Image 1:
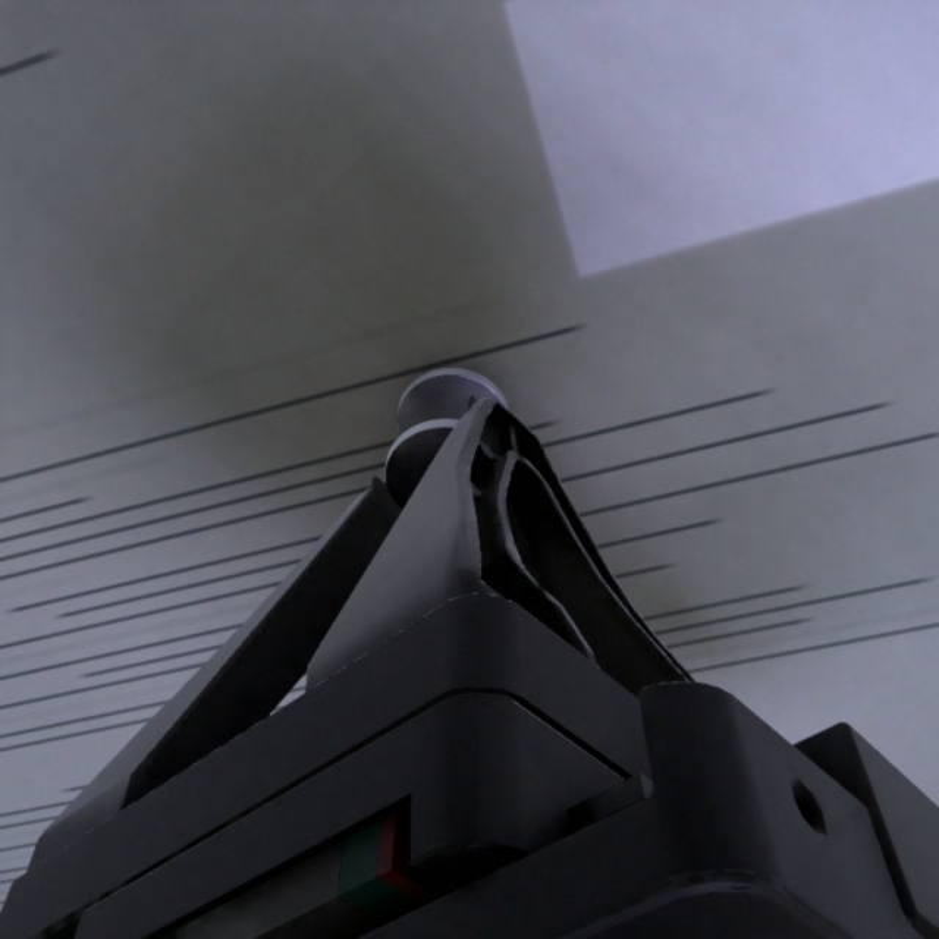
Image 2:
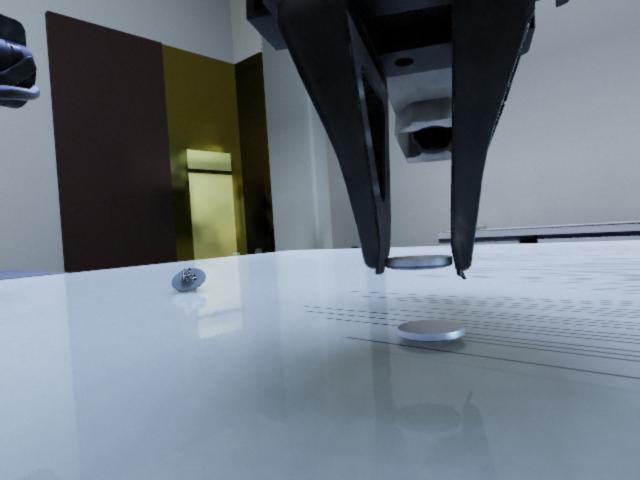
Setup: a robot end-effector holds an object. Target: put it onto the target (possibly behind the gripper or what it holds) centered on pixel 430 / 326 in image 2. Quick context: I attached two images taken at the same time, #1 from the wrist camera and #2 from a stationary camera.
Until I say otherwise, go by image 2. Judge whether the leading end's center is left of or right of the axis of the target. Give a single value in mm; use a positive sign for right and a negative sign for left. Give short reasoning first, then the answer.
Leading end at (418, 267), target at (430, 326)
Gap along the axis ≈ 18.2 mm
Pushed straight on, it lands at (422, 327)
Its miss has a component of 8.3 px left
Scale that way ≈ 3.38 px/mm
Offset = 8.3 / 3.38 = 2.5 mm
Answer: -2.5
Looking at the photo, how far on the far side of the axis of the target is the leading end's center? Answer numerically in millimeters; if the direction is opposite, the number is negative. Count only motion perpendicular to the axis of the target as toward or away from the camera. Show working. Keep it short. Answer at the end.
Image 2: leading end at (418, 267), target at (430, 326)
Image 1: leading end at (448, 467), target at (452, 422)
Let g be the gap along the axis, d the offset away from image 2's camera, and s the offset to the right in image 2
s ≈ -2.5 mm
In image 2 it looks 17.3 mm out along the axis: 0.98 g + 0.21 d = 17.3
In image 1 it looks -0.1 mm across the axis (right is positive): 0.8 d - 0.61 s = -0.1
Solving: g = 18.1 mm, d = -2.0 mm
Answer: -2.0
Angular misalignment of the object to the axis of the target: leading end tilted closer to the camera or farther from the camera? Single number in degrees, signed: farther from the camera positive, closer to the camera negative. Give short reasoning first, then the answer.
If it were straight, the object would be seen about 85° from end-on
It's seen about 86° from end-on
Its tail end leans 86 - 85 = 1° farther from the camera, so its leading end points closer to the camera
Answer: -1
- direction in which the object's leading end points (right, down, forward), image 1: [0.03, -0.59, 0.81]
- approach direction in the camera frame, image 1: [0.03, -0.58, 0.82]
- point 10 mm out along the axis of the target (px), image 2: (428, 293)
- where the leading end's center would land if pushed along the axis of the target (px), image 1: (453, 407)
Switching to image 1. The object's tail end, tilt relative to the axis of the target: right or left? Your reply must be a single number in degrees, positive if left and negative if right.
0
